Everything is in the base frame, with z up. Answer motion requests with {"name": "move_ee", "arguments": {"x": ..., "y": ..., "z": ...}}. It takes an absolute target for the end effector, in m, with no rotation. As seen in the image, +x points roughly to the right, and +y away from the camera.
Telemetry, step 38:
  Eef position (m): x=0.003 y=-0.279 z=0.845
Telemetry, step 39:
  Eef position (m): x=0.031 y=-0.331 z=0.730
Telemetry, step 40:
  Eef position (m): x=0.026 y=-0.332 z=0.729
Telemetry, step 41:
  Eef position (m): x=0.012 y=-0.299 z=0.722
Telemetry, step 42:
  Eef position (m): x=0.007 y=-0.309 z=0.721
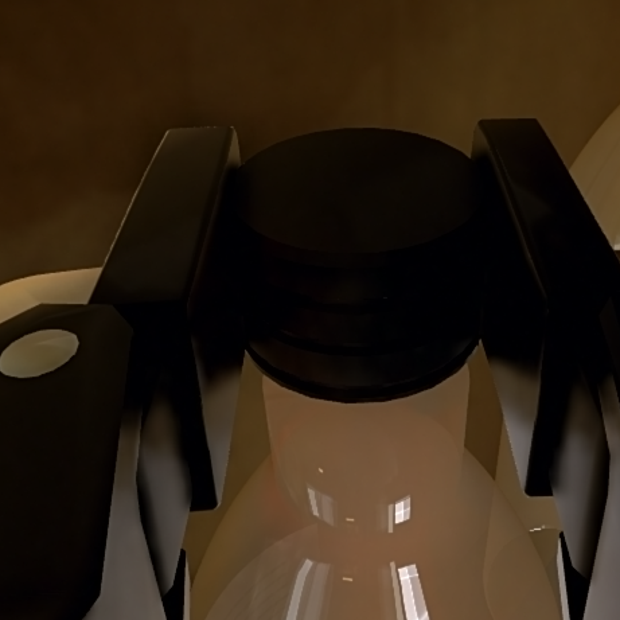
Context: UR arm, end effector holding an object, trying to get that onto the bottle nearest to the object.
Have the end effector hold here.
{"name": "move_ee", "arguments": {"x": 0.007, "y": -0.309, "z": 0.721}}

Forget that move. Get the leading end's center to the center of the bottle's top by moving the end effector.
{"name": "move_ee", "arguments": {"x": 0.007, "y": -0.314, "z": 0.716}}
